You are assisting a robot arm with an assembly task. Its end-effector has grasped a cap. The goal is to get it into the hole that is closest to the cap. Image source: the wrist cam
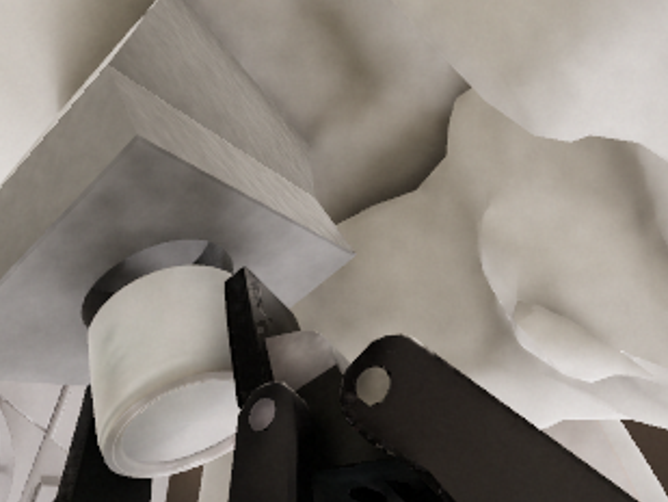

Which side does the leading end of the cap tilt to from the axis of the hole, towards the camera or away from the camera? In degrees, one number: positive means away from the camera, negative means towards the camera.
7
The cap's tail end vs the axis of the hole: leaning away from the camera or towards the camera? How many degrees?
Towards, 7°
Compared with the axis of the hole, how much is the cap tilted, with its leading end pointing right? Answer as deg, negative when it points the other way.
4
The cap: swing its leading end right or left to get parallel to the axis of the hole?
Left
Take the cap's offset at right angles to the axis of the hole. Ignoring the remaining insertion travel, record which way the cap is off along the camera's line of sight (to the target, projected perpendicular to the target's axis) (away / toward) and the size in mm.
Toward, 2.0 mm
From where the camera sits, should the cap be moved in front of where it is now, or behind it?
behind
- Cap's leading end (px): (173, 322)
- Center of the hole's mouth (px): (162, 293)
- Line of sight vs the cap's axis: 57°
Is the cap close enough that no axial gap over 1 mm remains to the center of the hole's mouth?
No
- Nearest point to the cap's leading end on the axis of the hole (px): (173, 325)
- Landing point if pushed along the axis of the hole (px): (161, 289)
